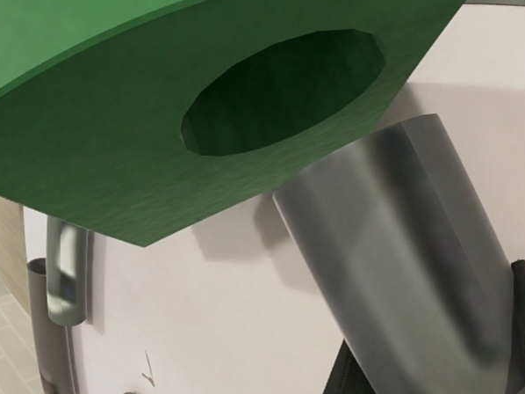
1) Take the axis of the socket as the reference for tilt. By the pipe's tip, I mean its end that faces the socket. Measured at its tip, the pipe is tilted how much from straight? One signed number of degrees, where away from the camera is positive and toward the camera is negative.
-3°

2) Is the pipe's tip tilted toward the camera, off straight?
Yes.

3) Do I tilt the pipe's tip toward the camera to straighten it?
No.

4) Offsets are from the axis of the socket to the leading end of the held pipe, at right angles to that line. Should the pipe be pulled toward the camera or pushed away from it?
pulled

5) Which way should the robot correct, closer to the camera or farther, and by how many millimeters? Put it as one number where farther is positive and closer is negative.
-8.4 mm

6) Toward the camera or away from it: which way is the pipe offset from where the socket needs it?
Away

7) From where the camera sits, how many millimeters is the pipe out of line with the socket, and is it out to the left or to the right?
8.3 mm, to the right

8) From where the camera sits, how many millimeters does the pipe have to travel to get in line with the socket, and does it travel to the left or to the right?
8.3 mm, to the left
